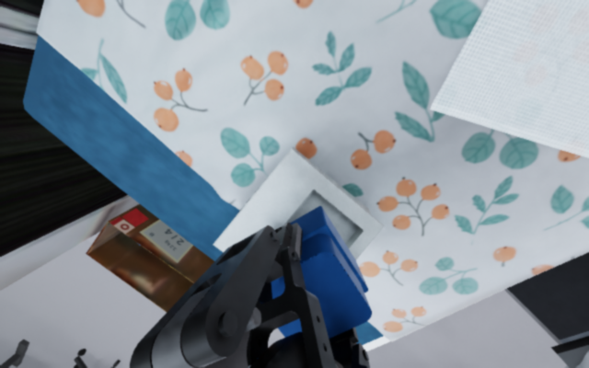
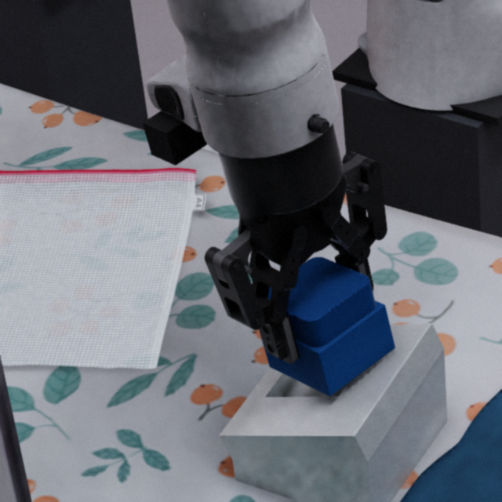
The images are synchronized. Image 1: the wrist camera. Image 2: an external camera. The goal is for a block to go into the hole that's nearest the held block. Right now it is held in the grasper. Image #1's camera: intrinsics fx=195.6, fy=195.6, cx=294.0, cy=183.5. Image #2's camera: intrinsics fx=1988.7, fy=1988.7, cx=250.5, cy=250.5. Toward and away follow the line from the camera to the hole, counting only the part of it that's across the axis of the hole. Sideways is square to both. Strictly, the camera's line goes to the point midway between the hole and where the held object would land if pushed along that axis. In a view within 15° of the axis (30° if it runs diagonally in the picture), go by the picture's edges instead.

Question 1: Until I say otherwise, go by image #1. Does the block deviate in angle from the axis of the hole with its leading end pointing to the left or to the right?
Right
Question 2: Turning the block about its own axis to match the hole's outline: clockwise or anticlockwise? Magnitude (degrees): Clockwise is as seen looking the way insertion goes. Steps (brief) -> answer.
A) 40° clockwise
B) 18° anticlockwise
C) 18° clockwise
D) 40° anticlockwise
Across its leading end, its midline runs from (279, 265) to (338, 233)
Matched to the hole, that would run from (286, 271) to (331, 225)
So it's rolled about 18° clockwise
=> B
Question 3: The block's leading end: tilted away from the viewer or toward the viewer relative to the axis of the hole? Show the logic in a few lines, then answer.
If it were straight, the block would be seen about 24° from end-on
It's seen about 33° from end-on
Its tail end leans 33 - 24 = 9° away from the viewer, so its leading end points toward the viewer
=> Toward
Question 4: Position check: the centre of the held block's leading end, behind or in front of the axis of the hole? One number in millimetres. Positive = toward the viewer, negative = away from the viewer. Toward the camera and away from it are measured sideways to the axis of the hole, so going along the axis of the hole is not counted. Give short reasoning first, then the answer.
Image #1: leading end at (308, 249), hole at (317, 236)
Image #2: leading end at (332, 357), hole at (323, 366)
Let g be the gap along the axis, d the offset away from image #1's camera, and s the offset to the right in image #1
s ≈ -13.0 mm
In image #1 it looks 6.3 mm out along the axis: 0.37 g + 0.93 d + 0.08 s = 6.3
In image #2 it looks 2.5 mm out along the axis: 0.87 g + 0.15 d + 0.47 s = 2.5
Solving: g = 9.2 mm, d = 4.2 mm
=> -4.2
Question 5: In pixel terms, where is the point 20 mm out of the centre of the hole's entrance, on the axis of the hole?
(322, 243)
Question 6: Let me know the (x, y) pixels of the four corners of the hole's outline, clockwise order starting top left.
(313, 188), (363, 230), (321, 281), (270, 241)
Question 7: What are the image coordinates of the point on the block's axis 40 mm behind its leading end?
(310, 282)
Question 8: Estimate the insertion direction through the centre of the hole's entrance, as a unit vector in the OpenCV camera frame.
[-0.07, -0.07, 1.00]
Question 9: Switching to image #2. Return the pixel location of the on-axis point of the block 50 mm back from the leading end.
(316, 298)
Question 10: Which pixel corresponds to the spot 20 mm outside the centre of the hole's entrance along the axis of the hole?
(311, 344)
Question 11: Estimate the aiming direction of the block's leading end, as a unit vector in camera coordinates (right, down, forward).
[0.23, 0.82, 0.52]
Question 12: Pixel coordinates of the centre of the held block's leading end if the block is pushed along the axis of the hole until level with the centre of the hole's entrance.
(337, 368)
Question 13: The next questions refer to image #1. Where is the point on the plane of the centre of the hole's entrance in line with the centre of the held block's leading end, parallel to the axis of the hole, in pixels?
(307, 245)
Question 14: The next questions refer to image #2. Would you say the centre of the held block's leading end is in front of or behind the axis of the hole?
In front
